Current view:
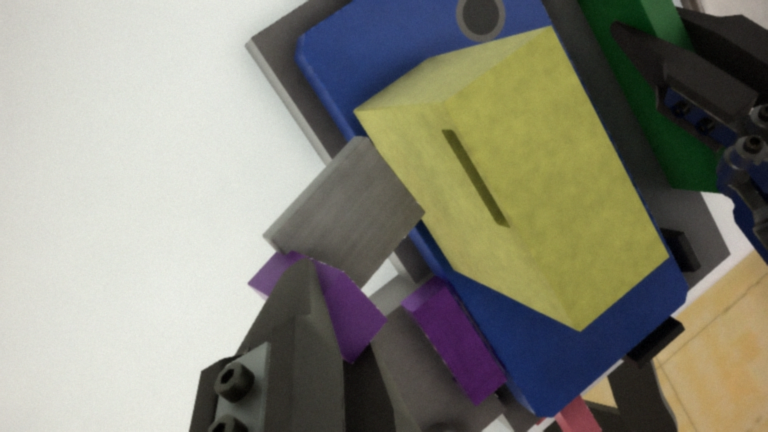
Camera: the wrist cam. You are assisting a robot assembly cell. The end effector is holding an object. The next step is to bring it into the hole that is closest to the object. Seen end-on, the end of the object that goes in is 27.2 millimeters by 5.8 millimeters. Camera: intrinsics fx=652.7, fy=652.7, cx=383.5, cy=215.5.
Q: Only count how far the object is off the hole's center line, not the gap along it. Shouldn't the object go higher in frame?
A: No

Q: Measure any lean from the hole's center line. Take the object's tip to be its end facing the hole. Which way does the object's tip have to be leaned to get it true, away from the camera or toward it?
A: Toward

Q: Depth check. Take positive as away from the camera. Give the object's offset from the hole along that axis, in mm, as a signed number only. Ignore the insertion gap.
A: +9.2

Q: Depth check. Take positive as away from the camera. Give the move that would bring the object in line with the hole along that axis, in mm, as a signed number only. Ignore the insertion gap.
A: -9.2

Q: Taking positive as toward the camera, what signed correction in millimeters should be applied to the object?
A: +9.2 mm

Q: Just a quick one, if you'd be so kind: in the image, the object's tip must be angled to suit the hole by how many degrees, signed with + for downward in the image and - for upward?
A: +12°

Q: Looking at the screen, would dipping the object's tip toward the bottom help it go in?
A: Yes

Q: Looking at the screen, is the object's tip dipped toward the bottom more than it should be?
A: No

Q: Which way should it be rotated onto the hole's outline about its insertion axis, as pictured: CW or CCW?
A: CCW
